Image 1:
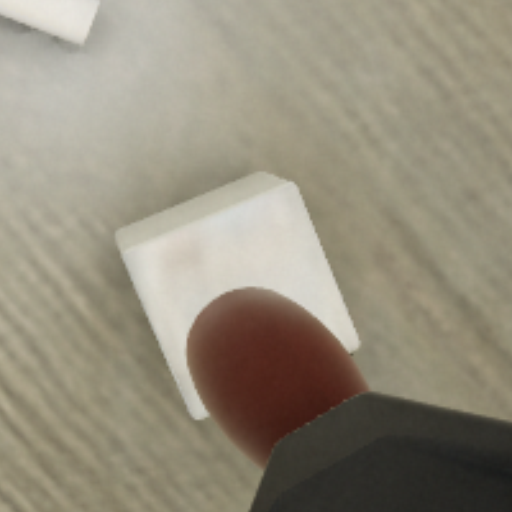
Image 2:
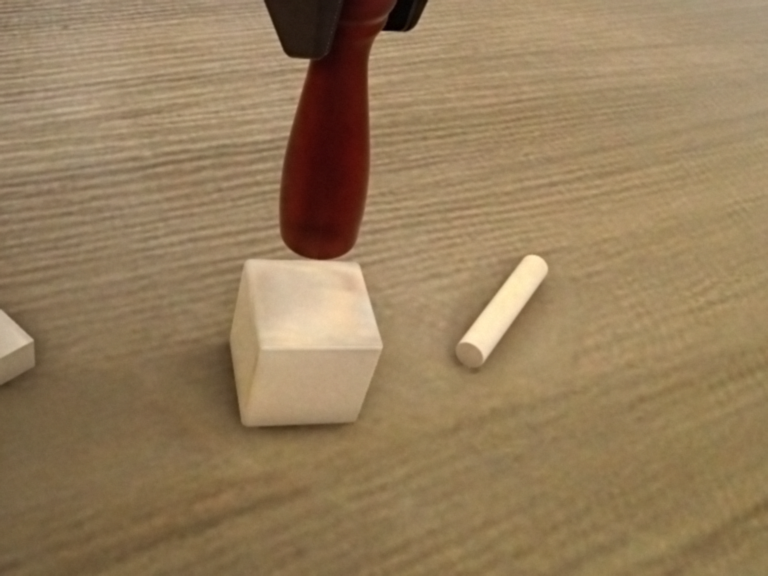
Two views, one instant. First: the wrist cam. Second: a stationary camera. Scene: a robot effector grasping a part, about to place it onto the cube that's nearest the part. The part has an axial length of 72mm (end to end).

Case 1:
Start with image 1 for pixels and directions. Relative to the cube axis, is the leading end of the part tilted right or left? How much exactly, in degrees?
left, 4°

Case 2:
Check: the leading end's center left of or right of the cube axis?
left

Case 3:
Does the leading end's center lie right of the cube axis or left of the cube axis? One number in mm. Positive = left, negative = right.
2.8

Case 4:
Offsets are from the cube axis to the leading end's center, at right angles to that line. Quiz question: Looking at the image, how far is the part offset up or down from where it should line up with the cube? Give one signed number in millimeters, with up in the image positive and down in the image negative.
-2.5 mm

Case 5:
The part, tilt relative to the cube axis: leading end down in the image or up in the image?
up

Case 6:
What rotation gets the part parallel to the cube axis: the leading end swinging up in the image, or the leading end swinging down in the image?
down
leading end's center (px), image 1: [246, 346]
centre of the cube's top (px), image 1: [245, 304]
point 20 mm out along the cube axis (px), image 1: [269, 331]
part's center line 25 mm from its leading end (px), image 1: [297, 409]
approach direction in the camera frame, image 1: [-0.22, 0.04, 0.97]
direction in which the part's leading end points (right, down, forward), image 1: [-0.29, -0.05, 0.95]
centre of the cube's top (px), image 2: [312, 299]
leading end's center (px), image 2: [318, 234]
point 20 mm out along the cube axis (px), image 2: [328, 237]
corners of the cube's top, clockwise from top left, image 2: [244, 256], [359, 258], [384, 345], [259, 346]
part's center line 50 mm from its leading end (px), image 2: [338, 45]
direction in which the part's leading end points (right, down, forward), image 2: [-0.12, 0.68, 0.72]
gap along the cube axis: 17.8 mm
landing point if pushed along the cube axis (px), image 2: [305, 289]
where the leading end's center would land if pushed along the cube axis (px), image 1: [227, 320]

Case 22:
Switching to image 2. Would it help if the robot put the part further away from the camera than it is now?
No

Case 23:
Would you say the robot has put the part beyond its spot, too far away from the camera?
Yes

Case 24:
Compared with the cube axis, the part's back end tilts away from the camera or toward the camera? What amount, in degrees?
toward, 4°

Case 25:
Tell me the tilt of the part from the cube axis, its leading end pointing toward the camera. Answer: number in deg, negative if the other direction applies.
-4
